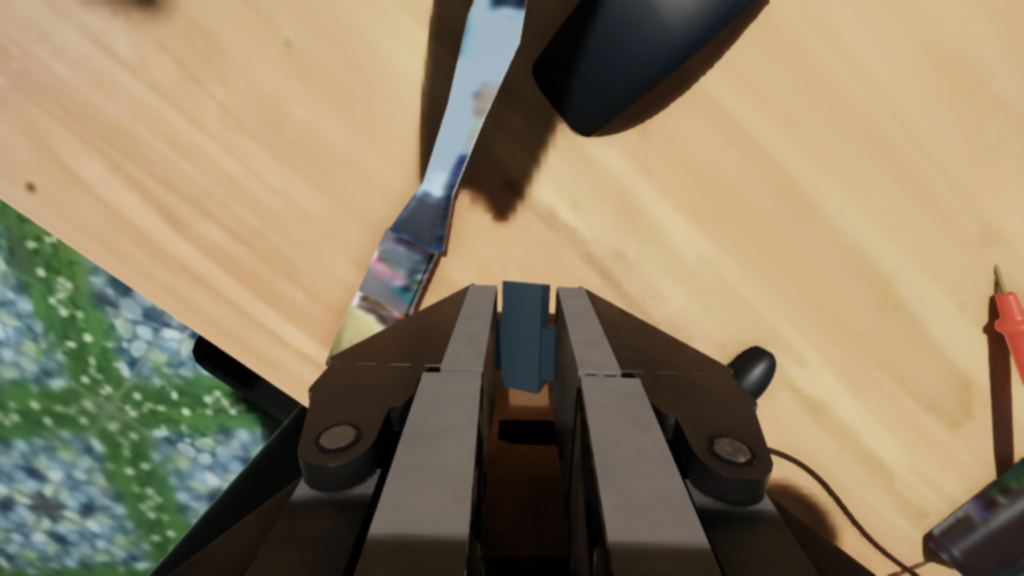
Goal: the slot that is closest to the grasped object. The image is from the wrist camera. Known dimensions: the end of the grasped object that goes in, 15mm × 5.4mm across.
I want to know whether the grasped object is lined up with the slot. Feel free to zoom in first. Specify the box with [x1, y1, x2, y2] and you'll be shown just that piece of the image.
[360, 260, 640, 540]
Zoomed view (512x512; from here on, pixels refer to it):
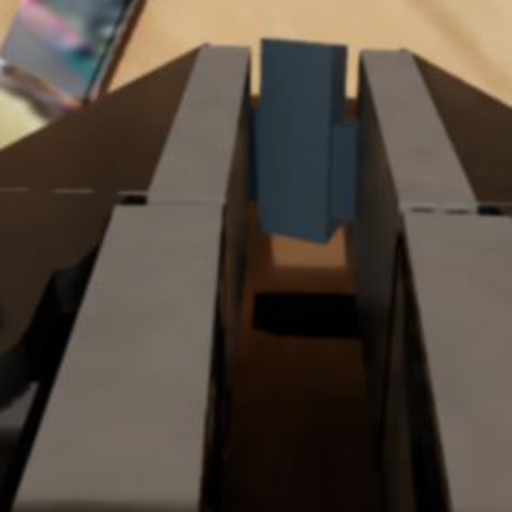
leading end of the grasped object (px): [299, 230]
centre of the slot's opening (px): [324, 314]
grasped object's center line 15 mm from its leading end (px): [303, 112]
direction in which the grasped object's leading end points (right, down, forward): [-0.02, 0.98, 0.18]
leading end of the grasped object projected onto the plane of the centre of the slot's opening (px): [297, 322]
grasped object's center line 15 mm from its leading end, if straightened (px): [302, 118]
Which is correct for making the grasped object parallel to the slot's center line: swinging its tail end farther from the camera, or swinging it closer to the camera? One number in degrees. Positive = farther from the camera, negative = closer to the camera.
-7
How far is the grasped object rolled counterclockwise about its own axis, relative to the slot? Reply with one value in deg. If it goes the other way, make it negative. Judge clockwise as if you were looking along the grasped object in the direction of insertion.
-24
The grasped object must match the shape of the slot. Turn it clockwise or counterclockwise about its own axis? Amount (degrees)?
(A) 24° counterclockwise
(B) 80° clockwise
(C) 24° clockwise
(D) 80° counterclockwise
A
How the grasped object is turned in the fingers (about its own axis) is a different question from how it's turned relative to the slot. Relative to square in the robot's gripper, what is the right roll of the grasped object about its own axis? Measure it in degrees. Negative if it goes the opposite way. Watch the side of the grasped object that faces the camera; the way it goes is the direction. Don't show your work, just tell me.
-24
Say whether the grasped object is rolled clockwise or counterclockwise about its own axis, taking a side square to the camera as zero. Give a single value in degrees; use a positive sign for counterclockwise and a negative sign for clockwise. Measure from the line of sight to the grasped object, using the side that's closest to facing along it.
-23
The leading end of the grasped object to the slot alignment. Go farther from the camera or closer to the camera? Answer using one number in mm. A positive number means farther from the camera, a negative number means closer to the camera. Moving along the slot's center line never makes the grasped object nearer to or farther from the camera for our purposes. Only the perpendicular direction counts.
2
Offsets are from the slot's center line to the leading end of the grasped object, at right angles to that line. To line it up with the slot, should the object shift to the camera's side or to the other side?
the other side
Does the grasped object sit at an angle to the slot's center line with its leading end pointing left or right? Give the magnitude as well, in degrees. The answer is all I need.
0°
